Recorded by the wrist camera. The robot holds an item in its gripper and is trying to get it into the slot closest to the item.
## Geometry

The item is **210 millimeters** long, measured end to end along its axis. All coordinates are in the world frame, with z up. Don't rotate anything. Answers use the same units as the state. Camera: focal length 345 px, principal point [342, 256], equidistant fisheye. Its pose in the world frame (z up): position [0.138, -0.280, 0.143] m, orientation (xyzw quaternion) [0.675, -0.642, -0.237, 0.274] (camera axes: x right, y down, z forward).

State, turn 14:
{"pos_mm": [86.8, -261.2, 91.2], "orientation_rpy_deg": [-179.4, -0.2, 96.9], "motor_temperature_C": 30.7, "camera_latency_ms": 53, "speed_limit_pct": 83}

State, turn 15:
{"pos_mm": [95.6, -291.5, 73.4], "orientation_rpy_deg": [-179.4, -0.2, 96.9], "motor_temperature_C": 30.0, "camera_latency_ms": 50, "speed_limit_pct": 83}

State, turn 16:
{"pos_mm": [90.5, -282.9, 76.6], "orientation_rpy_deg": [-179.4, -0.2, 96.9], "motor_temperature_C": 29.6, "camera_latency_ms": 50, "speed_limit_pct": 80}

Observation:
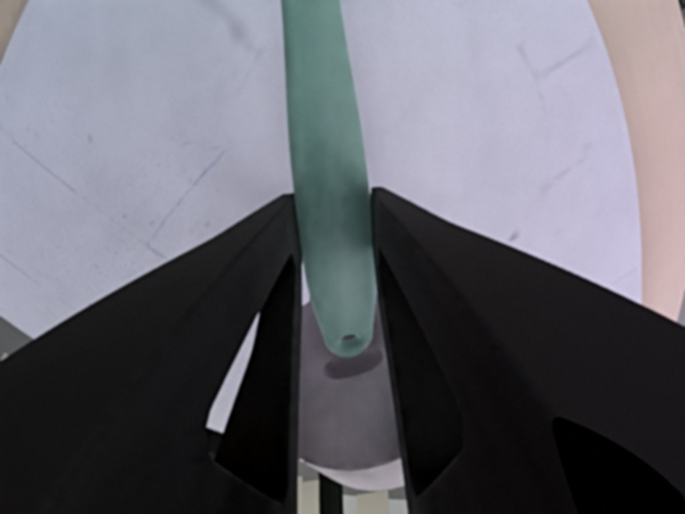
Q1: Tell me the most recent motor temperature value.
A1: 29.6 C
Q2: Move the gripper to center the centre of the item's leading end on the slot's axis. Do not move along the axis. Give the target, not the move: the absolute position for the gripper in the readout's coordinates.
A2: [90.5, -283.0, 78.8]
